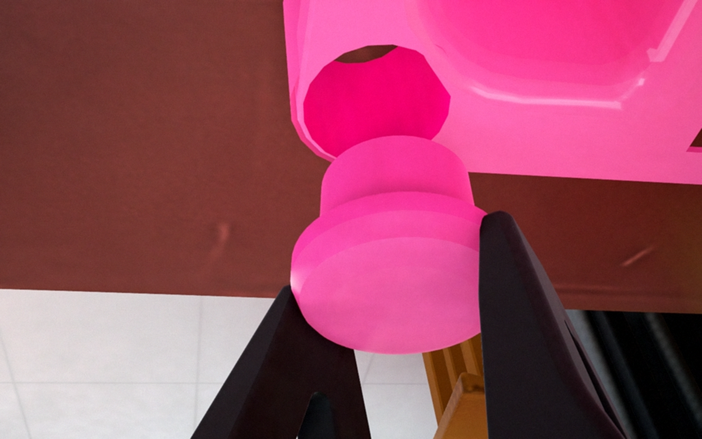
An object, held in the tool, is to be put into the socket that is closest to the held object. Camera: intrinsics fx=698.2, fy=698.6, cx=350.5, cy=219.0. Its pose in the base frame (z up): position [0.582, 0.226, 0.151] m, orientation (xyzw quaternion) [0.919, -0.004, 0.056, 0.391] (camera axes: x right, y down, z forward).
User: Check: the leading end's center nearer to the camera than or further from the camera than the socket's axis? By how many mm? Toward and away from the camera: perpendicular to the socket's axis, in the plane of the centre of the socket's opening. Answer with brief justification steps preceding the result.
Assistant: Leading end at (395, 190), socket at (377, 109)
Gap along the axis ≈ 15.8 mm
Pushed straight in, it lands at (380, 124)
Its miss has a component of 15.5 px further from the camera
Scale that way ≈ 4.83 px/mm
Offset = 15.5 / 4.83 = 3.2 mm
So: Further, 3.2 mm
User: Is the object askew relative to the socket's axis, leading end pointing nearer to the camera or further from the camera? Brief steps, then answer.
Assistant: If it were straight, the object would be seen about 45° from end-on
It's seen about 47° from end-on
Its tail end leans 47 - 45 = 2° further from the camera, so its leading end points nearer to the camera
So: Nearer
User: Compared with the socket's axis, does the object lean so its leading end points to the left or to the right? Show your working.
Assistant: Leading end at (395, 190)
20 mm back along its center line: (403, 302)
If it were straight, that would be at (418, 296)
The difference has a component of 16.2 px to the left
At about 7.71 px/mm, that's 16.2 / 7.71 = 2.1 mm
Its tail end leans asin(2.1 / 20) = 6° that way, so its leading end points to the right
So: Right
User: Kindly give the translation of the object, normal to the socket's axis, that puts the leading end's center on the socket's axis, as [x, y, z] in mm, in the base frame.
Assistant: [-0.8, 3.1, 0.0]
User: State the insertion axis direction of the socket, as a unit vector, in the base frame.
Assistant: [0.00, 0.00, -1.00]
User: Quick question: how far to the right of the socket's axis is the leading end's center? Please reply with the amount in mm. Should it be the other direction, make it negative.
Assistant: 0.1
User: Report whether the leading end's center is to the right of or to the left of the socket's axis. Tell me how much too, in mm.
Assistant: Right, 0.1 mm
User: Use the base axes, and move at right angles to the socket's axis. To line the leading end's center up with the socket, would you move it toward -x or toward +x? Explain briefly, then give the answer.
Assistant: Move to the right ≈ -0.1 mm, along [0.97, 0.23, 0.00]
Move further from the camera ≈ -3.2 mm, along [0.23, -0.97, 0.00]
x: -0.1 × 0.97 + -3.2 × 0.23 = -0.8 mm
So: -x
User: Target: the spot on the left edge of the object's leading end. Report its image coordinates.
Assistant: (323, 200)
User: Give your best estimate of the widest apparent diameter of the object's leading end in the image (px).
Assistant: 148 px
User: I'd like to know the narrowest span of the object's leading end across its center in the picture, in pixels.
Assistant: 101 px
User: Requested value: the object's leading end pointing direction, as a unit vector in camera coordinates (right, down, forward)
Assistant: [-0.01, -0.76, 0.65]
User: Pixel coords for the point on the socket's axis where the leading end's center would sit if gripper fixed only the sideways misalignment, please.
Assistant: (391, 175)
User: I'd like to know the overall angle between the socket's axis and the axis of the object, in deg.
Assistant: 6°
